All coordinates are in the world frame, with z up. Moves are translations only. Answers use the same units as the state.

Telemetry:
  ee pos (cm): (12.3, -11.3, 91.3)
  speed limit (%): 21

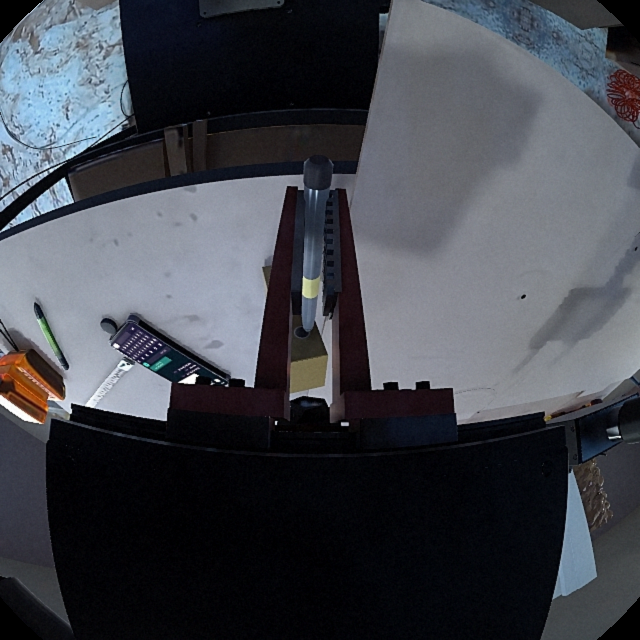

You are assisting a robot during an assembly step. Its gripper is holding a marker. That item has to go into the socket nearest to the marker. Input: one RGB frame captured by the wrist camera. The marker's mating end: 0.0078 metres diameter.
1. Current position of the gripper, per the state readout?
(12.3, -11.3, 91.3)
